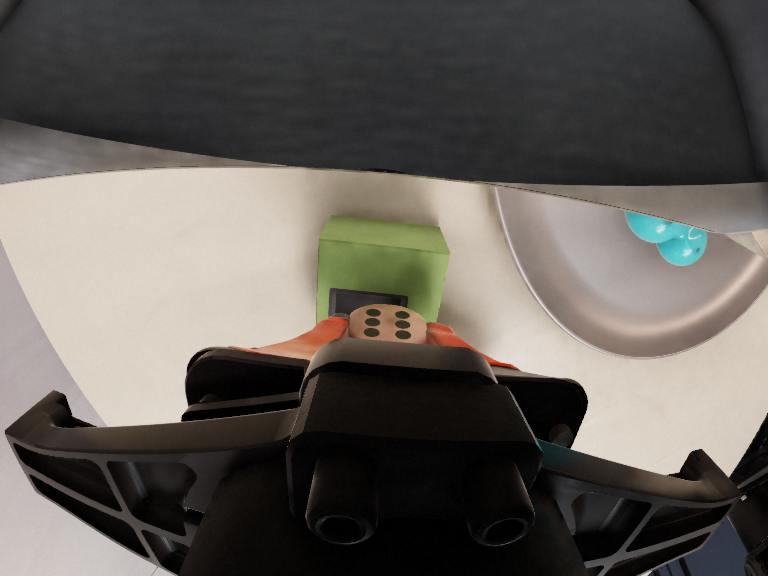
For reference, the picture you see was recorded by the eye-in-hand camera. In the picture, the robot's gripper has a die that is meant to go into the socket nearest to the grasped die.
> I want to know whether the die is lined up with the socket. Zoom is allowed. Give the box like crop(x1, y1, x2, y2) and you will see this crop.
crop(260, 220, 470, 430)
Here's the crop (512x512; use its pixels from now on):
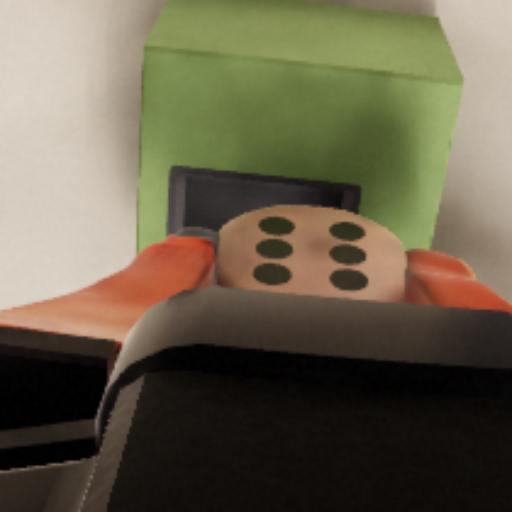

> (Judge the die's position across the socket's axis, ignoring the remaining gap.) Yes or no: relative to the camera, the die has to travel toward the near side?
No

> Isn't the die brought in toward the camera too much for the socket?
Yes

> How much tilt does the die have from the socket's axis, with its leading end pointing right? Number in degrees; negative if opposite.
1
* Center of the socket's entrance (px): (257, 259)
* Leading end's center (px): (305, 279)
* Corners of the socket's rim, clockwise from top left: (176, 172), (354, 191), (330, 337), (169, 320)
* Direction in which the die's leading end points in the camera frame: [0.02, -0.46, 0.89]
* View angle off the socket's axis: 33°
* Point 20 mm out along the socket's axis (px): (250, 328)

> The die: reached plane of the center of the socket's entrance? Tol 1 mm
No
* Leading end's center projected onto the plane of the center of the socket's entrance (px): (306, 245)
